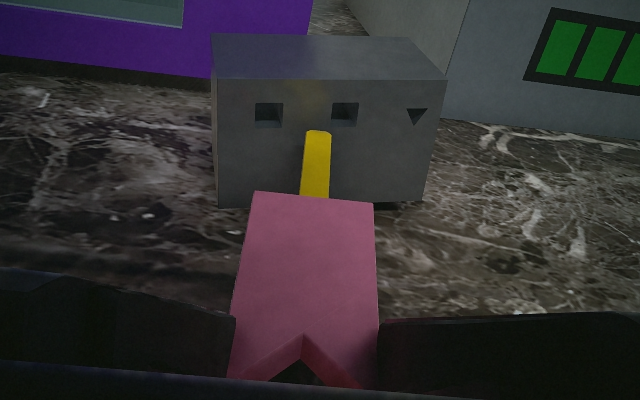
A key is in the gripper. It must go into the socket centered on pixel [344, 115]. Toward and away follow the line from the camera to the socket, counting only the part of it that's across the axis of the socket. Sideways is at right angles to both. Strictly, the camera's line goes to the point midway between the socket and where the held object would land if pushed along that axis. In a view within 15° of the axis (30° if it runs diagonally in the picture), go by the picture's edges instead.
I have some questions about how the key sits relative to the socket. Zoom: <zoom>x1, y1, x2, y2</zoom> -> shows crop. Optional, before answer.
<zoom>240, 40, 410, 210</zoom>
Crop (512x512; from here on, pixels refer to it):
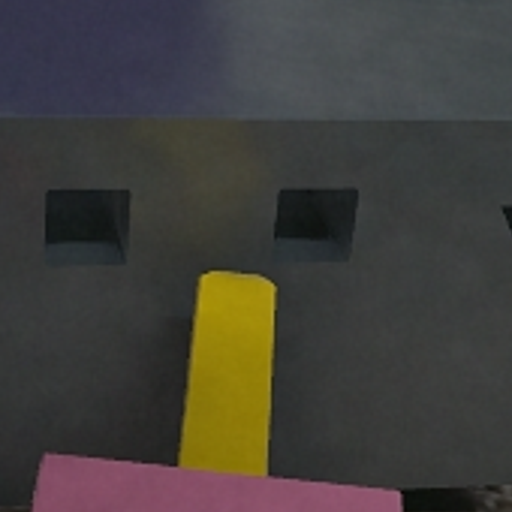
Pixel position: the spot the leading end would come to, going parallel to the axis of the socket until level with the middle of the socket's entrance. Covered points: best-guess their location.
(222,264)
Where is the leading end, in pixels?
(234,293)
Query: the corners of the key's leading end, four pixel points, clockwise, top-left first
(206,263), (269,270), (262,322), (200,316)
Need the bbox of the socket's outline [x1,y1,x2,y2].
[270, 188, 359, 263]
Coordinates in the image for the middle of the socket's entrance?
(314,226)
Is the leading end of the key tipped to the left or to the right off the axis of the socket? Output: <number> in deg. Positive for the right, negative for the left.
14
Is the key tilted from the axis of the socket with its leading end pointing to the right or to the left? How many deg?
14 degrees right
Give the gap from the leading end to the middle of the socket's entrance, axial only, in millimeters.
5.9
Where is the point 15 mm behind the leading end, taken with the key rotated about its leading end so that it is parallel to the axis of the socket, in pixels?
(269,375)
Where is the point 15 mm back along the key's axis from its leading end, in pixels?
(227,388)
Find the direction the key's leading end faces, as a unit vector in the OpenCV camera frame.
[0.04, -0.63, 0.78]
